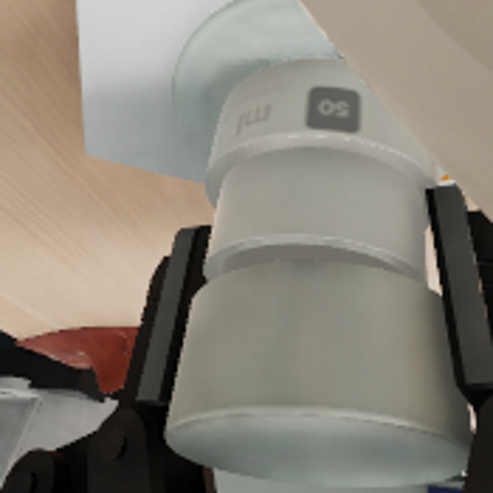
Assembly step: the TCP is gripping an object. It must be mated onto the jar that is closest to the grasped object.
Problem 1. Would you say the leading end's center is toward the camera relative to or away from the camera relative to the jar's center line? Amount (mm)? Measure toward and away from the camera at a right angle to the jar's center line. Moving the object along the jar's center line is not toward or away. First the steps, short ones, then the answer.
Leading end at (322, 323), jar at (314, 287)
Gap along the axis ≈ 4.1 mm
Pushed straight on, it lands at (323, 302)
Its miss has a component of 14.5 px away from the camera
Scale that way ≈ 1.8 px/mm
Offset = 14.5 / 1.8 = 8.1 mm
Final answer: 8.1 mm away
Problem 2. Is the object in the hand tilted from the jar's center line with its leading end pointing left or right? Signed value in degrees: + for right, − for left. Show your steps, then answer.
Leading end at (322, 323)
20 mm back along its center line: (317, 437)
If it were straight, that would be at (314, 438)
The difference has a component of 3.2 px right
At about 5.62 px/mm, that's 3.2 / 5.62 = 0.6 mm
Its rear end leans asin(0.6 / 20) = 2° that way, so its leading end points left
Final answer: -2
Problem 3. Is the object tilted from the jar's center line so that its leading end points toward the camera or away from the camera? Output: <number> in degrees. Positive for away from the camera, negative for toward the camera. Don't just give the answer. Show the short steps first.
If it were straight, the object would be seen about 73° from end-on
It's seen about 68° from end-on
Its rear end leans 73 - 68 = 5° toward the camera, so its leading end points away from the camera
Final answer: 5
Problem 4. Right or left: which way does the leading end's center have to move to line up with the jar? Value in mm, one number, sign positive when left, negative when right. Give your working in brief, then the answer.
Leading end at (322, 323), jar at (314, 287)
Gap along the axis ≈ 4.1 mm
Pushed straight on, it lands at (323, 302)
Its miss has a component of 10.2 px right
Scale that way ≈ 4.93 px/mm
Offset = 10.2 / 4.93 = 2.1 mm
Final answer: 2.1
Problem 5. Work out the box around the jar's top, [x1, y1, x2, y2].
[203, 236, 429, 324]
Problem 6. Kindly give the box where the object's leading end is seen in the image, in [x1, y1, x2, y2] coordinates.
[191, 259, 455, 368]
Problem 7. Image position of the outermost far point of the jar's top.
(312, 323)
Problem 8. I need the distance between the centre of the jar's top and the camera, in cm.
11.3 cm
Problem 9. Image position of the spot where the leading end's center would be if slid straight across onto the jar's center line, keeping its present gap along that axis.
(312, 308)
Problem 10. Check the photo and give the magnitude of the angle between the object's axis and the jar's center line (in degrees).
5
